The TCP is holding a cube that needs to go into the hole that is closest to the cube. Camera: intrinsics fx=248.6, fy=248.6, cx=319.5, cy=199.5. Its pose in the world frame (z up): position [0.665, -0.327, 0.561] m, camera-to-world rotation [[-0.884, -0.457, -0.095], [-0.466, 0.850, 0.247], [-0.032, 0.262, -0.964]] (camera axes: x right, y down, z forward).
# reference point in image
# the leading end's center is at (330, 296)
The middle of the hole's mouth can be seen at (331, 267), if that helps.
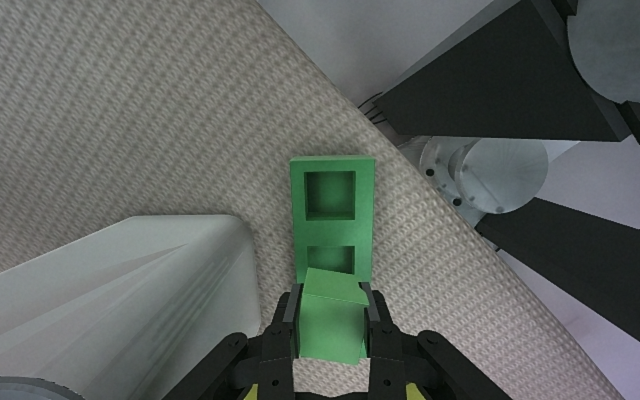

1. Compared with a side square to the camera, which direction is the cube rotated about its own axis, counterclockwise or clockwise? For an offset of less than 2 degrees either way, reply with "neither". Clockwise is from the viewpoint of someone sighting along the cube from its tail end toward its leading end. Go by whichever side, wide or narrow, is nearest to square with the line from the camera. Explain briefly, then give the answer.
Across its leading end, its midline runs from (304, 291) to (356, 300)
Square to the camera, that would run from (303, 295) to (357, 296)
So it's rolled about 9° clockwise
Answer: clockwise

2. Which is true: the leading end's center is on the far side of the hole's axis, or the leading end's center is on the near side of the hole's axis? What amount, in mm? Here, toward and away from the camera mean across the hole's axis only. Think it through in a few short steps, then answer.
Leading end at (330, 296), hole at (331, 267)
Gap along the axis ≈ 34.0 mm
Pushed straight in, it lands at (330, 269)
Its miss has a component of 2.3 px to the far side
Scale that way ≈ 1.11 px/mm
Offset = 2.3 / 1.11 = 2.1 mm
Answer: far side, 2.1 mm

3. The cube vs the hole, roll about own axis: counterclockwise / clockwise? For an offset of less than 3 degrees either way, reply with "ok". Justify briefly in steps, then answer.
Across its leading end, its midline runs from (304, 291) to (356, 300)
Matched to the hole, that would run from (303, 296) to (357, 296)
So it's rolled about 10° clockwise
Answer: clockwise

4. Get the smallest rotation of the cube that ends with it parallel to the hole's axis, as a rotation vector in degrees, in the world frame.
[-7, -4, 0]

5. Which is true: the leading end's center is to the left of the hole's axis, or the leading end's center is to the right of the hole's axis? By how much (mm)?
left, 0.8 mm

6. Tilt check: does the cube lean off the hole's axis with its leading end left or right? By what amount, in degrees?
0 degrees

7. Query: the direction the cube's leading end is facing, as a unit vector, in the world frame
[-0.07, 0.12, -0.99]

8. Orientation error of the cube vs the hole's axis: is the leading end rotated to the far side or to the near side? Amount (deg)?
far side, 8 degrees

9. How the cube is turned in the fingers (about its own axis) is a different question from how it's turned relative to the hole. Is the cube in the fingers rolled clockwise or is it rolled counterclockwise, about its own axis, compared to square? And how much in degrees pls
clockwise, 11 degrees

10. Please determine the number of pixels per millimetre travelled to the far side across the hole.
1.1

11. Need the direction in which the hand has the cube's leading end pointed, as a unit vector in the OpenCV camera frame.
[0.04, -0.12, 0.99]

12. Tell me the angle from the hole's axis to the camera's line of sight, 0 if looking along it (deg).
30 degrees

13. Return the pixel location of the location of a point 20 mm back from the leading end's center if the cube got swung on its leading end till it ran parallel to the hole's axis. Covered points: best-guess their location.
(330, 317)

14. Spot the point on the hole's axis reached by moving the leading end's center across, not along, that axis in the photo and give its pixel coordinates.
(331, 293)
